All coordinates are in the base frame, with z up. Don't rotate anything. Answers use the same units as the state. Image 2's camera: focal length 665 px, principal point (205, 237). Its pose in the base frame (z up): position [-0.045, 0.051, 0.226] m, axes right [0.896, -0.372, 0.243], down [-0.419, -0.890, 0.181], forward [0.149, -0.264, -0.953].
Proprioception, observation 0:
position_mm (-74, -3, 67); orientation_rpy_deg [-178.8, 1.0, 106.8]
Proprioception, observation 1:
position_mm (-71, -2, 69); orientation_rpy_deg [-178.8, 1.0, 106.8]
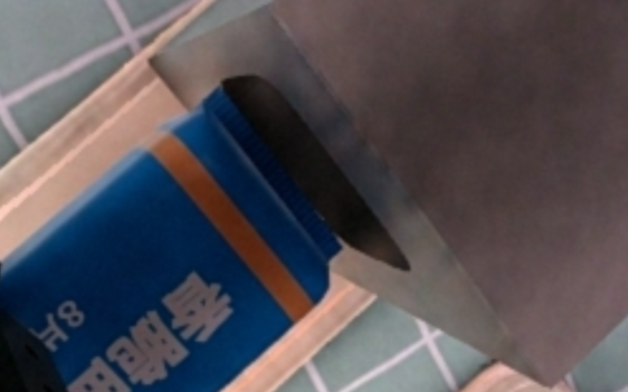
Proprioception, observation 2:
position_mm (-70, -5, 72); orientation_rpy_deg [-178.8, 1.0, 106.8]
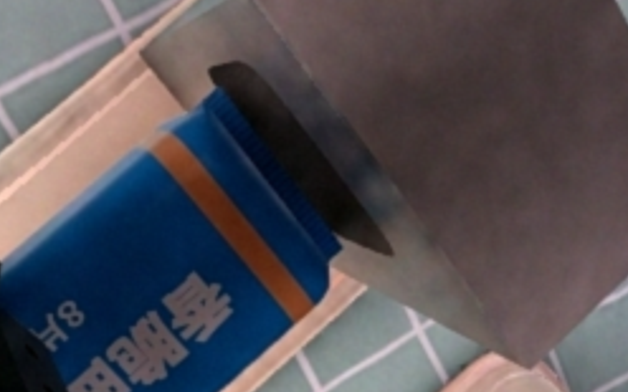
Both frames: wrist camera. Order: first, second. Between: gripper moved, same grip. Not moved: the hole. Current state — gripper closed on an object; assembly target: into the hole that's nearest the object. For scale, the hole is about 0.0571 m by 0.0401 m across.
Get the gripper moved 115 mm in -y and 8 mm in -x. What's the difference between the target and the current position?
(-8, -115, 0)
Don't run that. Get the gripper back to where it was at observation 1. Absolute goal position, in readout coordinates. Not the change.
(-71, -2, 69)
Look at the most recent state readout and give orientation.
[-178.8, 1.0, 106.8]
